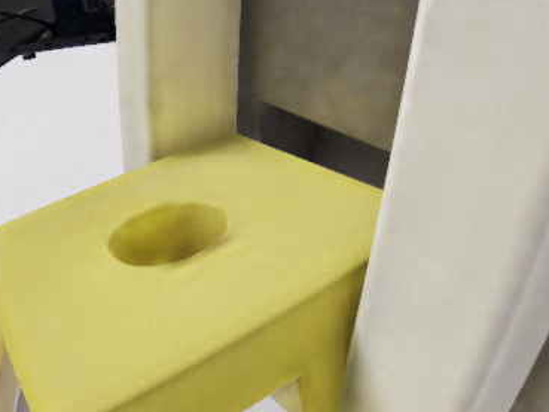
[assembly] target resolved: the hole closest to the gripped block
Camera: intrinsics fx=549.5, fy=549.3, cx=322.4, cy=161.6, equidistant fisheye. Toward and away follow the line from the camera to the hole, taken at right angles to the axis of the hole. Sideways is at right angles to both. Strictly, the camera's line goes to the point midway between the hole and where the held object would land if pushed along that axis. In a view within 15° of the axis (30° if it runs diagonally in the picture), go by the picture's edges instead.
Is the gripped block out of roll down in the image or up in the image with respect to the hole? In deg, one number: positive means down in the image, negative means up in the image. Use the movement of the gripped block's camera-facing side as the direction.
-5
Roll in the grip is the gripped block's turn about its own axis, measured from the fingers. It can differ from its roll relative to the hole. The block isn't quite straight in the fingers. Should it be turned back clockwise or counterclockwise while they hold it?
It should be turned back clockwise, 11 degrees.
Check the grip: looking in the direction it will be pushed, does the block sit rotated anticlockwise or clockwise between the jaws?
It sits rotated anticlockwise between the jaws.
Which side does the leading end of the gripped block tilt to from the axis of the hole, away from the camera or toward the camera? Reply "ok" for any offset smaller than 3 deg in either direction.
ok
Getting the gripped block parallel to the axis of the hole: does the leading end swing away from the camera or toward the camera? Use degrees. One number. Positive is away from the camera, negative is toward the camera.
1
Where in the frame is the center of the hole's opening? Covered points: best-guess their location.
(353, 197)
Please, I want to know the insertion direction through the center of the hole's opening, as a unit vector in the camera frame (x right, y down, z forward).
[0.75, -0.33, 0.58]
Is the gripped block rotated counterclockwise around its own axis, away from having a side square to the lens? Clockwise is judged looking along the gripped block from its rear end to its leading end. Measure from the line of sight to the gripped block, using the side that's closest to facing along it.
No
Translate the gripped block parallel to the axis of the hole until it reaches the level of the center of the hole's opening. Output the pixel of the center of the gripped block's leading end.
(342, 209)
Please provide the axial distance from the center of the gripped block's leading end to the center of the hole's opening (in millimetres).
4 mm
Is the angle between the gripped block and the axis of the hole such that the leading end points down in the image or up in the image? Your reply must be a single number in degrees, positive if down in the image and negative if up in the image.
-1
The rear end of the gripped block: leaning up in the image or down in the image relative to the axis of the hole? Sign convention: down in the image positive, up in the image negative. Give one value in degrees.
1
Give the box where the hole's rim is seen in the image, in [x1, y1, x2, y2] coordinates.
[256, 98, 494, 321]
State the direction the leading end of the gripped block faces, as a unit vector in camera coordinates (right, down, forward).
[0.76, -0.35, 0.56]
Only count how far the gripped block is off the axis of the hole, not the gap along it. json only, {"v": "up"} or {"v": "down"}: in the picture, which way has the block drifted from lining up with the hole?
{"v": "down"}
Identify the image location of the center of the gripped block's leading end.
(322, 219)
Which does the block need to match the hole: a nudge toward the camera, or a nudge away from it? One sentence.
It needs a nudge toward the camera.
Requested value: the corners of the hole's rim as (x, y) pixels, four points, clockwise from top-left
(256, 98), (494, 195), (475, 321), (266, 198)
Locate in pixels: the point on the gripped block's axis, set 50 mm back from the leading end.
(31, 367)
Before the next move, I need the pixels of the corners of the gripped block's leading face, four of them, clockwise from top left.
(231, 130), (443, 211), (443, 333), (250, 223)
